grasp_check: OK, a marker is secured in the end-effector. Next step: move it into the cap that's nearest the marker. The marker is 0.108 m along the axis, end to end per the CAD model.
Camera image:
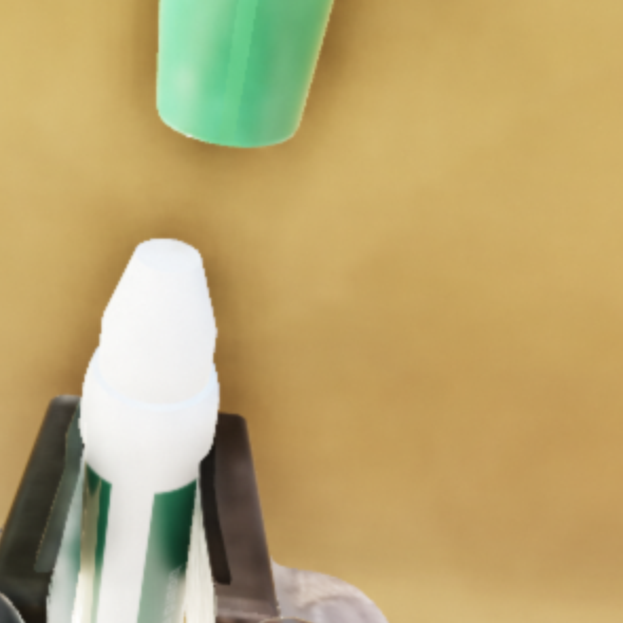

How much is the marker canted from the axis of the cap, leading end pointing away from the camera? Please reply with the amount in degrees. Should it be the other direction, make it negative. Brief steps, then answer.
Leading end at (168, 255)
50 mm back along its center line: (130, 556)
If it were straight, that would be at (133, 535)
The difference has a component of 21.5 px closer to the camera
At about 6.27 px/mm, that's 21.5 / 6.27 = 3.4 mm
Its back end leans asin(3.4 / 50) = 4° that way, so its leading end points farther from the camera
Answer: 4
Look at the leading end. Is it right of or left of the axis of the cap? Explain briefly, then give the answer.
Leading end at (168, 255), cap at (227, 116)
Gap along the axis ≈ 18.0 mm
Pushed straight in, it lands at (185, 119)
Its miss has a component of 41.0 px left
Scale that way ≈ 8.91 px/mm
Offset = 41.0 / 8.91 = 4.6 mm
Answer: Left
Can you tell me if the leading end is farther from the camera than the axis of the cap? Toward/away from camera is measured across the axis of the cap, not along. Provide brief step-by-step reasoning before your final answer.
Leading end at (168, 255), cap at (227, 116)
Gap along the axis ≈ 18.0 mm
Pushed straight in, it lands at (185, 119)
Its miss has a component of 8.7 px closer to the camera
Scale that way ≈ 3.46 px/mm
Offset = 8.7 / 3.46 = 2.5 mm
Answer: No
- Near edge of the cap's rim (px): (225, 143)
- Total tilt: 4°
